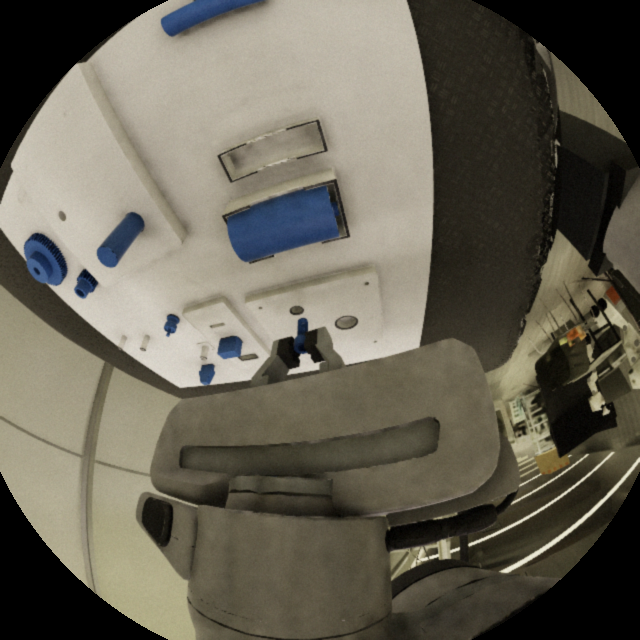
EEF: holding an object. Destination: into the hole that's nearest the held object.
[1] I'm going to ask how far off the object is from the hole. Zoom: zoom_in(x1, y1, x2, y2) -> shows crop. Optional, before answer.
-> zoom_in(240, 280, 340, 380)
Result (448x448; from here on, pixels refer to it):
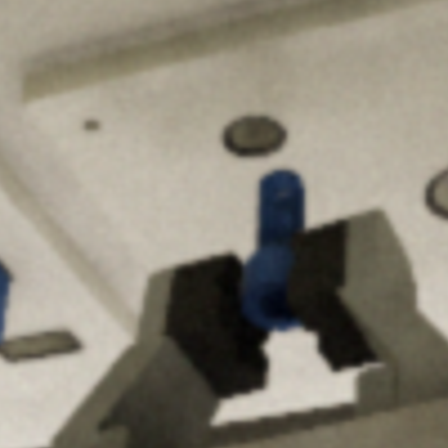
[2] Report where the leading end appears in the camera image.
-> (281, 186)
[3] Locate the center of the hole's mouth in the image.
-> (254, 137)
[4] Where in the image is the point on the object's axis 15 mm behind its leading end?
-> (280, 247)
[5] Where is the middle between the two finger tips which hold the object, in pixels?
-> (282, 260)
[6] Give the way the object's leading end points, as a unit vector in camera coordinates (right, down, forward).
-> [-0.05, -0.68, 0.73]
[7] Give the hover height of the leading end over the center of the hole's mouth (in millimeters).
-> 16.6
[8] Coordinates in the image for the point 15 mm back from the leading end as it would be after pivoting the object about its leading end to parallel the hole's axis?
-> (283, 256)
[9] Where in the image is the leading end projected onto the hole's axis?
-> (254, 207)
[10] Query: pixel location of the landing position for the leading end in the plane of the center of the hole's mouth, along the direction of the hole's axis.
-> (279, 115)
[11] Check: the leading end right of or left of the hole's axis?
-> Right
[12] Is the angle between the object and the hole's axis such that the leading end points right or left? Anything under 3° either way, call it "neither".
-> neither
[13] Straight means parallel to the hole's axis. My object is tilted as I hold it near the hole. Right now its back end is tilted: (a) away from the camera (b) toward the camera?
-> b
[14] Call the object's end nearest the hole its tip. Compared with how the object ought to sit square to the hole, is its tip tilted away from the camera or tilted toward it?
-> Away from the camera
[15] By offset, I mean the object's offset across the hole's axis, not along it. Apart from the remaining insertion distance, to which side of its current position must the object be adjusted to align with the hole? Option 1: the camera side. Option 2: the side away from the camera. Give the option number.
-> 2
